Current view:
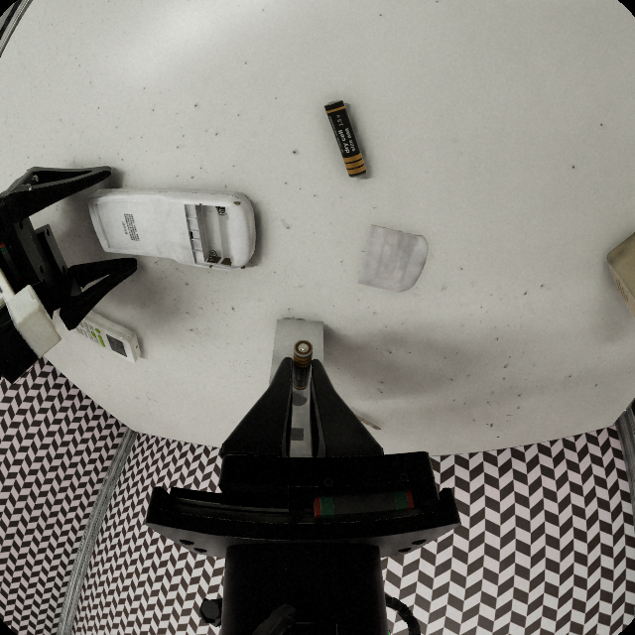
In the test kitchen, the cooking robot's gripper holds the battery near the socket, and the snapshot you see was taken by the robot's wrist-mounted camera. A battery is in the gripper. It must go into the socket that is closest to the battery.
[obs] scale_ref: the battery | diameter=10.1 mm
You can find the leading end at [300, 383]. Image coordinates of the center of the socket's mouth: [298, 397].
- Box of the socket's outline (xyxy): [289, 390, 307, 406]
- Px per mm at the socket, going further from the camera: 1.3
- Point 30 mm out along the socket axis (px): [299, 373]
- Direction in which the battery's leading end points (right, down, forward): [-0.09, 0.62, 0.78]
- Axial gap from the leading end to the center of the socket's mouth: 1.41 cm
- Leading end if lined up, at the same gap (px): [298, 387]
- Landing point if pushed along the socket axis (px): [299, 394]
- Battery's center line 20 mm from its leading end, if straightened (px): [301, 366]
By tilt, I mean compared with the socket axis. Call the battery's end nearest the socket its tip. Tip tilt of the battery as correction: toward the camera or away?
As correction, the tip should be tilted 5.0° toward the camera.
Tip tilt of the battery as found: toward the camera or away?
As found, the tip is tilted 5.0° away from the camera.
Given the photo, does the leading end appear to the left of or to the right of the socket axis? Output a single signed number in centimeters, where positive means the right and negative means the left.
+0.09
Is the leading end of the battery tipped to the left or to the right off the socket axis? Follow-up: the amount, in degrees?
0.8° left
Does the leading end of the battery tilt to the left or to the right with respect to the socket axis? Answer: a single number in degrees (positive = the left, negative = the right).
+0.8
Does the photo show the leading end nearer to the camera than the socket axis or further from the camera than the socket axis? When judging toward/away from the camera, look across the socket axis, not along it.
Further
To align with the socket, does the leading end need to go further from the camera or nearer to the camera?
Nearer
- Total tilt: 5.1°
